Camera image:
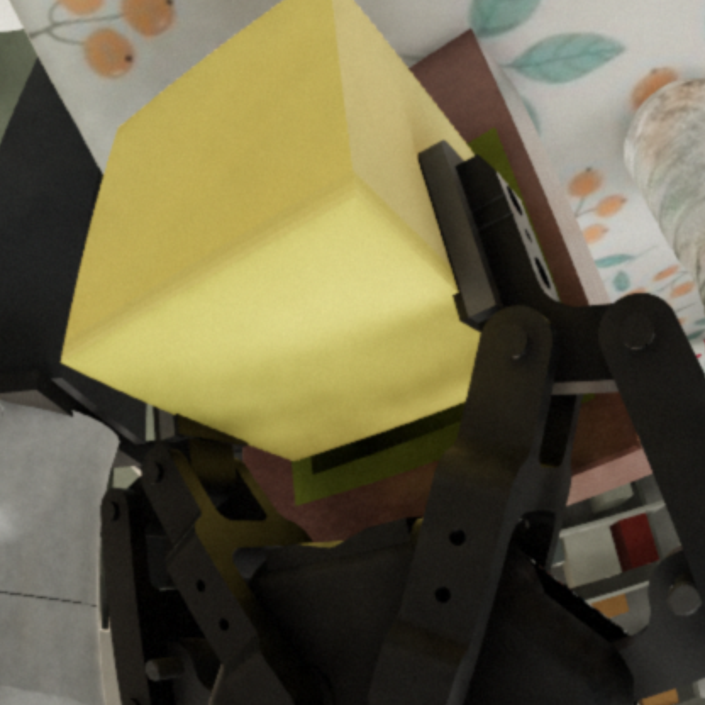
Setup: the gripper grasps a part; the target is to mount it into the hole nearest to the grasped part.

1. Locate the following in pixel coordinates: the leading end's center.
(388, 305)

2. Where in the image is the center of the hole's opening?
(398, 314)

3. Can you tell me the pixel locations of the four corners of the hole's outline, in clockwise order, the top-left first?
(293, 266), (479, 157), (555, 381), (312, 475)

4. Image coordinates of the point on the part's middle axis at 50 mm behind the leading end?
(261, 207)

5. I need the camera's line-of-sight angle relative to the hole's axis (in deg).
41 degrees

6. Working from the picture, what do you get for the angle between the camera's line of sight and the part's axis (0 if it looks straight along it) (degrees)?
43 degrees

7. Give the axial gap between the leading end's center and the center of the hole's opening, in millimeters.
11 mm

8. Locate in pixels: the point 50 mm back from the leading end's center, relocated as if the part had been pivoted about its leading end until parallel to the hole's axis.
(253, 222)

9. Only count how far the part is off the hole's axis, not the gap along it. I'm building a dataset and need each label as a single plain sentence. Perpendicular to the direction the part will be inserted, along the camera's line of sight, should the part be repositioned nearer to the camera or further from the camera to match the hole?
It should be repositioned further from the camera.

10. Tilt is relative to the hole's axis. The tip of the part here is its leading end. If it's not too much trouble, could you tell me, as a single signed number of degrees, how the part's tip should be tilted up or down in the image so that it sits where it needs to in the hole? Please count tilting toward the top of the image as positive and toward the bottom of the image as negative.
+4°

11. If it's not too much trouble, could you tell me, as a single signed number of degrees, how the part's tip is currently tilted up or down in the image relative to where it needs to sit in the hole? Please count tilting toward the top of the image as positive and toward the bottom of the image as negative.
-4°

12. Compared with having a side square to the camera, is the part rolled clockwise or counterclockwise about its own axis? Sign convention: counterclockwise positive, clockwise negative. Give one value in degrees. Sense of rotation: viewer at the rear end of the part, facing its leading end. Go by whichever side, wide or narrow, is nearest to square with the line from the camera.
-36
